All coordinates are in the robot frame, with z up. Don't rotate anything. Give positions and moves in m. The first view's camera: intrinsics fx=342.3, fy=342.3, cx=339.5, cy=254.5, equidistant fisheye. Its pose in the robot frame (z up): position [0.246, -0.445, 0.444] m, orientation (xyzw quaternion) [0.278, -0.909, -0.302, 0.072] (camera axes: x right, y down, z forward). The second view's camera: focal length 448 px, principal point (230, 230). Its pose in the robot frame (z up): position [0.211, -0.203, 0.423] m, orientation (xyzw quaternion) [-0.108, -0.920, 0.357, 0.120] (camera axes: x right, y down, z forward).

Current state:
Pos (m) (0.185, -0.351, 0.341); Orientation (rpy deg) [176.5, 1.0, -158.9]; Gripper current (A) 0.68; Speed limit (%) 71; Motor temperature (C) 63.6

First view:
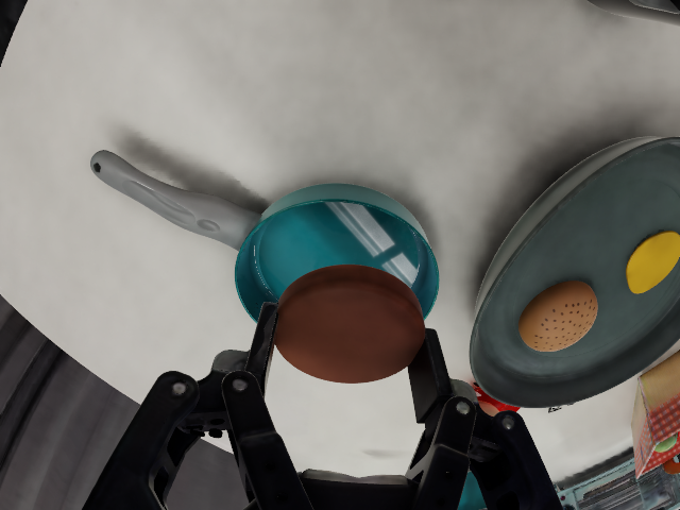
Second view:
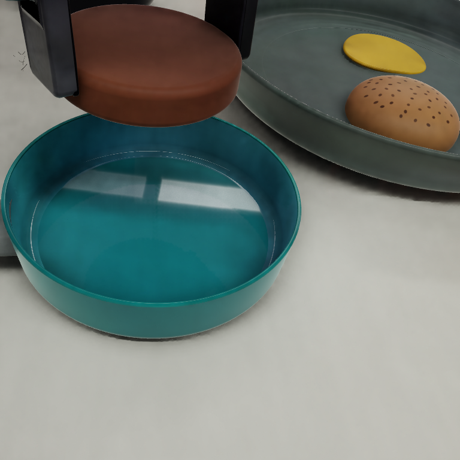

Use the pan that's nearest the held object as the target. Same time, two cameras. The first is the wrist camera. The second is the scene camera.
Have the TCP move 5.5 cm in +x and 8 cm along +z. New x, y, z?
(0.240, -0.351, 0.421)
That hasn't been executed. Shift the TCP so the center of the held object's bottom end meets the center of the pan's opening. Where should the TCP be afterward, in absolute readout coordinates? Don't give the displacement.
(0.183, -0.333, 0.306)
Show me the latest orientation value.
[176.5, 1.0, -158.9]
